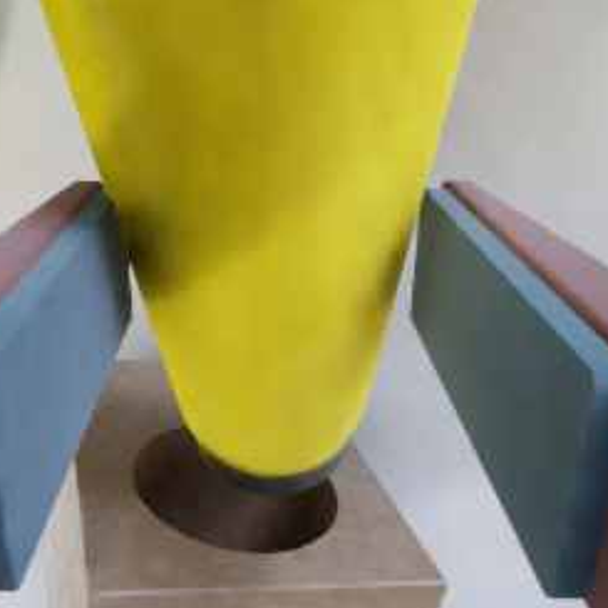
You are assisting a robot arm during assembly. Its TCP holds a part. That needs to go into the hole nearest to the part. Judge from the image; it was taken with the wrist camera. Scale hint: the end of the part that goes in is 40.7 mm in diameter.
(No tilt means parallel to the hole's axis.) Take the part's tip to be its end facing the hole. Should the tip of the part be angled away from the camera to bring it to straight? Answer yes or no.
no
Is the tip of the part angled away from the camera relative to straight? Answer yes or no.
yes
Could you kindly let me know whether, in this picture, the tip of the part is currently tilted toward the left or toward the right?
The tip is tilted toward the right.
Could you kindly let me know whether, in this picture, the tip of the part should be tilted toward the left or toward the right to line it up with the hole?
The tip should be tilted toward the left.
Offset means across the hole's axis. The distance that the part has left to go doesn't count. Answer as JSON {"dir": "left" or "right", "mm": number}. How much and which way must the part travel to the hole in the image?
{"dir": "left", "mm": 5}
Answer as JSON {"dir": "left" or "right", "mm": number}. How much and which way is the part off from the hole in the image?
{"dir": "right", "mm": 5}
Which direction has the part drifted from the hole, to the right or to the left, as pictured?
It has drifted to the right.
